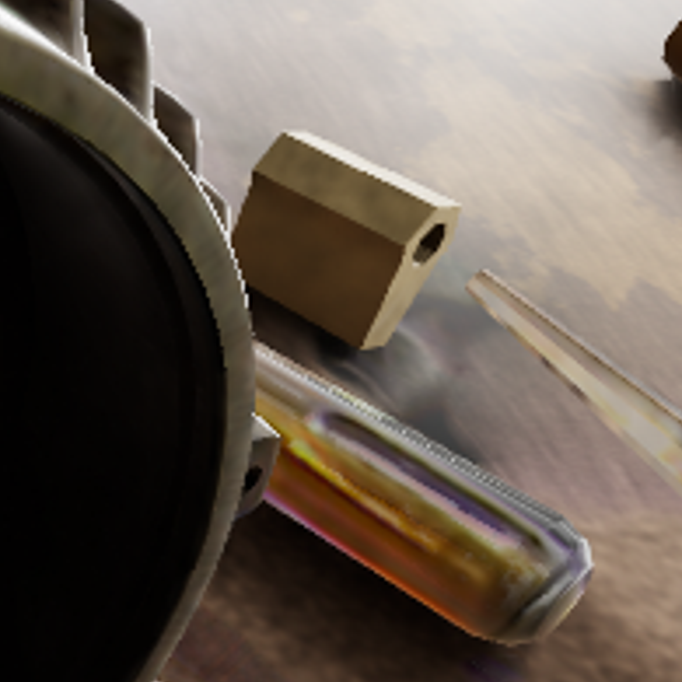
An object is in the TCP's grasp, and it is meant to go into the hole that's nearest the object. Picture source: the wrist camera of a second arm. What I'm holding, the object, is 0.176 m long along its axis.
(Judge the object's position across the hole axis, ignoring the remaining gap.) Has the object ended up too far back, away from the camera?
No

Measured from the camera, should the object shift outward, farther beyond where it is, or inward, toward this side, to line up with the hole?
Outward

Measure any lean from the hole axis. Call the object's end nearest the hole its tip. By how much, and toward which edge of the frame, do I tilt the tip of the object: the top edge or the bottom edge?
11° toward the bottom edge

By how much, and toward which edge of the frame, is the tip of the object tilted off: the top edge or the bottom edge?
11° toward the top edge

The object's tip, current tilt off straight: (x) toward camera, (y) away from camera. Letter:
y

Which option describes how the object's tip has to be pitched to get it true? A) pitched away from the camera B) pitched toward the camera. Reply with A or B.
B

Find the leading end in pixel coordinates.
(477, 280)

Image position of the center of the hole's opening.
(429, 245)

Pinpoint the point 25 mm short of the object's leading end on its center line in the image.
(563, 352)

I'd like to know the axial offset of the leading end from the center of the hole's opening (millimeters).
16.9

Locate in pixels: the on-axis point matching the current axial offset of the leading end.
(496, 278)

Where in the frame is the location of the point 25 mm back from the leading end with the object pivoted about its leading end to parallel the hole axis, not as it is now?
(586, 336)
